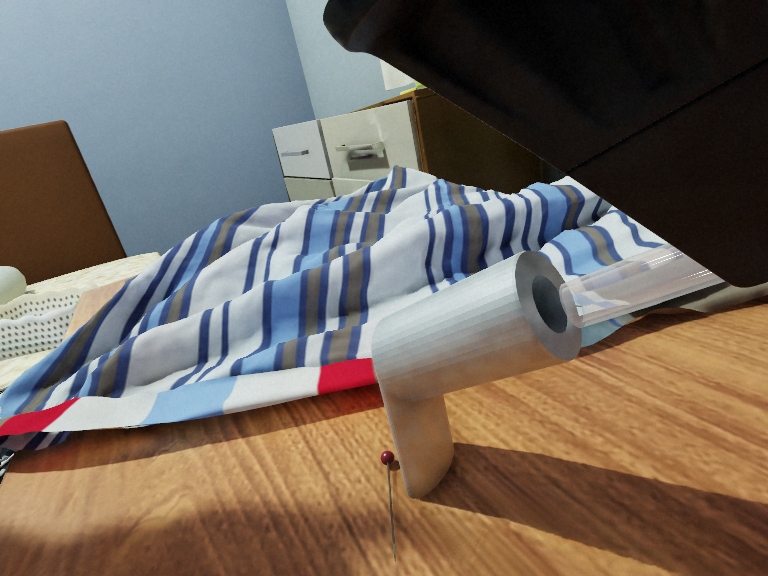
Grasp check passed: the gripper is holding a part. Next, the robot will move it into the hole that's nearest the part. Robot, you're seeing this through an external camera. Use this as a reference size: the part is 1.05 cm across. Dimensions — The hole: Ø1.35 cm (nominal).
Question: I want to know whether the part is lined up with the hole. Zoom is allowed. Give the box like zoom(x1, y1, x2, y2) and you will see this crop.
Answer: zoom(490, 150, 760, 420)
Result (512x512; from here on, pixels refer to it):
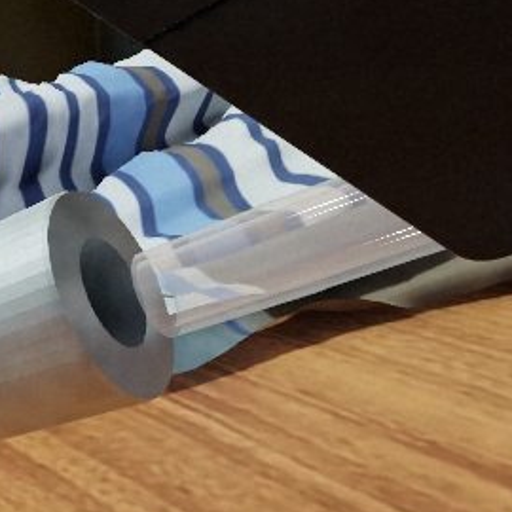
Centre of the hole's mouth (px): [114, 291]
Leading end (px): [156, 294]
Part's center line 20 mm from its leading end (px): [338, 230]
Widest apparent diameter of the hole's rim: 119 px
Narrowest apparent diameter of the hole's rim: 52 px
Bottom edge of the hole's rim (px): [137, 346]
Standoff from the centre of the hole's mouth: 2 mm
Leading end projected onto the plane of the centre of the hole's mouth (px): [138, 301]
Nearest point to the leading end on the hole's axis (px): [132, 284]
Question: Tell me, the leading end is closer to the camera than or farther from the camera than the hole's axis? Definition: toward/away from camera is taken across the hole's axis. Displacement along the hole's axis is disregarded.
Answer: Farther
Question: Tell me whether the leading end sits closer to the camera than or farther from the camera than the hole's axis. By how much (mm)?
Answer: Farther, 5 mm
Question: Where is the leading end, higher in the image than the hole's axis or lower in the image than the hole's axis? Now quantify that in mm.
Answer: Lower, 2 mm
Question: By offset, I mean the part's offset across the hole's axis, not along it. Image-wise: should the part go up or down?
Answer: Up
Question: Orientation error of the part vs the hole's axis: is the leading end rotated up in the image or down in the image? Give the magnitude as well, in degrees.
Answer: 0°
